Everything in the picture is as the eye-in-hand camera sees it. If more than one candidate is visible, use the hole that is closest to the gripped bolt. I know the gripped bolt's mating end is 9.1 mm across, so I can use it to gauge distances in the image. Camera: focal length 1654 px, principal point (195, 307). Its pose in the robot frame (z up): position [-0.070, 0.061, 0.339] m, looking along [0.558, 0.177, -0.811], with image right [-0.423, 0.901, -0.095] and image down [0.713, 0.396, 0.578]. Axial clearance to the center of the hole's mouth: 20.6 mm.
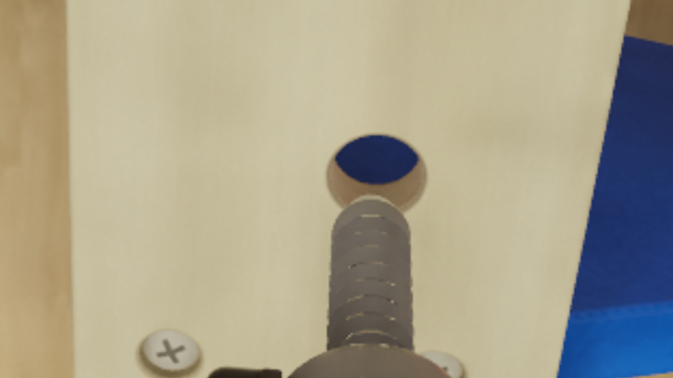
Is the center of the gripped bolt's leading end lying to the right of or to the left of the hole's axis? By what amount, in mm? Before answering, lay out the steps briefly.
Leading end at (371, 215), hole at (376, 177)
Gap along the axis ≈ 20.6 mm
Pushed straight in, it lands at (372, 129)
Its miss has a component of 4.7 px left
Scale that way ≈ 7.76 px/mm
Offset = 4.7 / 7.76 = 0.6 mm
So: left, 0.6 mm
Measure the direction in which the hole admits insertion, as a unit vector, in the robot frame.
[0.00, 0.00, -1.00]
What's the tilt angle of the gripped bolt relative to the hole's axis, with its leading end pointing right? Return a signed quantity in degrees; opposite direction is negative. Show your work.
Leading end at (371, 215)
30 mm back along its center line: (370, 357)
If it were straight, that would be at (368, 369)
The difference has a component of 1.6 px right
At about 9.73 px/mm, that's 1.6 / 9.73 = 0.2 mm
Its rear end leans asin(0.2 / 30) = 0° that way
So: 0
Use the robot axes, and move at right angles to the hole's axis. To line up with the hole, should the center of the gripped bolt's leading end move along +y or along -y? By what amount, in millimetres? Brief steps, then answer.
Move right ≈ 0.6 mm, along [-0.47, 0.88, 0.00]
Move to the far side ≈ 7.2 mm, along [0.88, 0.47, 0.00]
y: 0.6 × 0.88 + 7.2 × 0.47 = 3.9 mm
So: +y, 3.9 mm
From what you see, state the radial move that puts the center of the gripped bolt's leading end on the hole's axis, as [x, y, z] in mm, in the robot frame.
[6.0, 3.9, 0.0]
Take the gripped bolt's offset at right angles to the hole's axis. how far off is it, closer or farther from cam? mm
closer, 7.2 mm
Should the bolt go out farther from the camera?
Yes
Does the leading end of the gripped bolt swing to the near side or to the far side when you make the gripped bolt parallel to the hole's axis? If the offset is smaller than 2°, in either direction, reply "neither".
near side
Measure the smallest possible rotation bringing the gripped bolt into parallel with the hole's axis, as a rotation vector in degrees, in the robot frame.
[-1, 3, 0]
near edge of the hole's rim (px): (377, 136)
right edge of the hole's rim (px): (423, 178)
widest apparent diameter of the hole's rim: 94 px
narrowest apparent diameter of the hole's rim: 80 px
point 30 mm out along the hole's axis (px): (374, 310)
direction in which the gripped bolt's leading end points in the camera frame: [0.09, -0.54, 0.84]
